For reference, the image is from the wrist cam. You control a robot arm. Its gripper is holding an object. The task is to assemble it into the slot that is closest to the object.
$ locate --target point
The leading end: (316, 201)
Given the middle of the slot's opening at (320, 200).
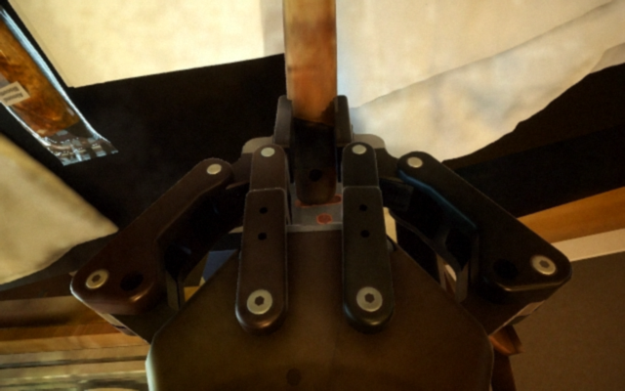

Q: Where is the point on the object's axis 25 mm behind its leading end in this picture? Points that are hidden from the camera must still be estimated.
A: (314, 164)
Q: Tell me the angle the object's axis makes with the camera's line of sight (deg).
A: 51
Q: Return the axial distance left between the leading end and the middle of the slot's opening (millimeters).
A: 1.4
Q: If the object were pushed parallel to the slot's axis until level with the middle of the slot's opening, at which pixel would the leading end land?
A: (316, 203)
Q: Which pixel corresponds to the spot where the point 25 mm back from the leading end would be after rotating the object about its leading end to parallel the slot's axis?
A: (314, 165)
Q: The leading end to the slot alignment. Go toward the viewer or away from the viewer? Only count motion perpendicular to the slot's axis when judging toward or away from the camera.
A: away
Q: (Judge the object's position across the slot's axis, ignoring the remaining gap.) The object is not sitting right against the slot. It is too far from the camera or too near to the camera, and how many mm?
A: Too near to the camera, by 2.2 mm.
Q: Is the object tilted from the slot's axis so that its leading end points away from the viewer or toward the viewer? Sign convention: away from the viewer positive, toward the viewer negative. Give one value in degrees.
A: -1
